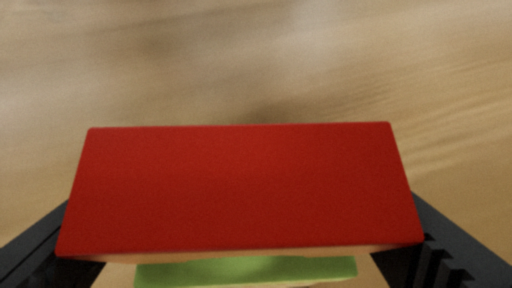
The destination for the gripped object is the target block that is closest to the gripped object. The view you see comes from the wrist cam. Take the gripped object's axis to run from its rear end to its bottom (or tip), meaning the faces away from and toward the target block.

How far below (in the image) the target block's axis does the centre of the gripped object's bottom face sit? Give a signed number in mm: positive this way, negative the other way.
-2.2

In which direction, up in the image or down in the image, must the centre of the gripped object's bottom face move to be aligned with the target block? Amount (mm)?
2.2 mm down

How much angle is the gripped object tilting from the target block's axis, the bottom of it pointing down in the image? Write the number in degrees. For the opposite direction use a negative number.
-5

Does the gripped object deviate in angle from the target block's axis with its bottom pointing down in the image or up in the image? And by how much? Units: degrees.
5 deg up
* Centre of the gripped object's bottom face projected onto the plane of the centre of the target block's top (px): [245, 217]
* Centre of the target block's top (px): [246, 224]

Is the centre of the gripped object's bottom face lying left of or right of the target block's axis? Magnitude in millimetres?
0.2 mm left
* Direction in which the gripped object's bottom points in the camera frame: [-0.02, 0.44, 0.90]
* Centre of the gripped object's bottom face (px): [245, 213]
